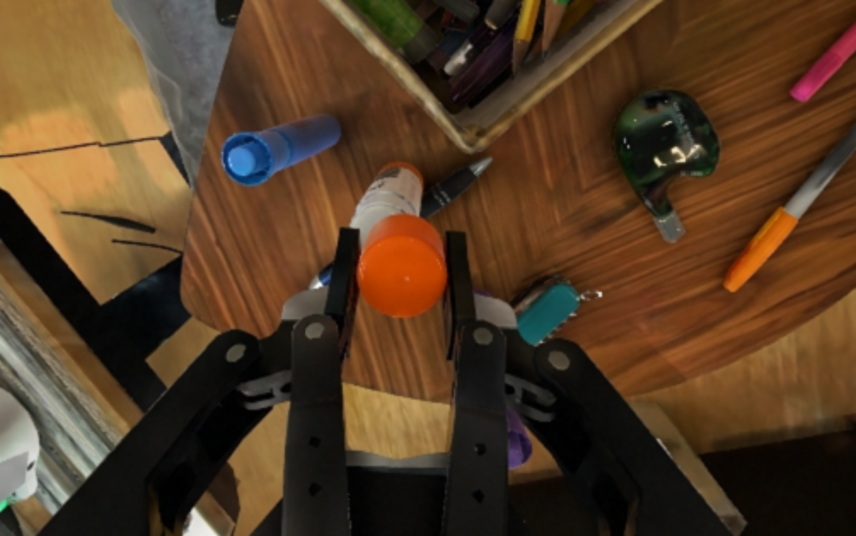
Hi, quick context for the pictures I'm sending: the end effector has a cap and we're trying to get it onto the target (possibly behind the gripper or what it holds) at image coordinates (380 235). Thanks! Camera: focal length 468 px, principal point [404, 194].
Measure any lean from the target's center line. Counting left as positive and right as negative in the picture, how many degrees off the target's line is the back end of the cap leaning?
-4°
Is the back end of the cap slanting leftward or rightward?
It slants rightward.
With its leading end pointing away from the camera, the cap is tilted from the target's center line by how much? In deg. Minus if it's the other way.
1
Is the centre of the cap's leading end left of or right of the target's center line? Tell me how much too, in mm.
right, 9.5 mm
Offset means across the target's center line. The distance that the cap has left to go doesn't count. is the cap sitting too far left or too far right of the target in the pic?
too far right
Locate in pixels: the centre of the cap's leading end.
[403, 250]
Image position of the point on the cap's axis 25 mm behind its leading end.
[404, 278]
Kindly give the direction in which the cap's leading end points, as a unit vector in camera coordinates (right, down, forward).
[-0.01, -0.22, 0.98]
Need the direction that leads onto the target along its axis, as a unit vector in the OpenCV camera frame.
[0.05, -0.22, 0.97]
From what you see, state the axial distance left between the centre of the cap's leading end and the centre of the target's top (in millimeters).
11.6 mm
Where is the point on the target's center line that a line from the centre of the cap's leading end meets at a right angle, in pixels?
[376, 245]
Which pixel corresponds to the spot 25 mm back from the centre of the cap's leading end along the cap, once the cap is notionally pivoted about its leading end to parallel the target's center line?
[398, 278]
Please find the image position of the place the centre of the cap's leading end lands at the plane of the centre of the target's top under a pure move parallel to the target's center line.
[404, 240]
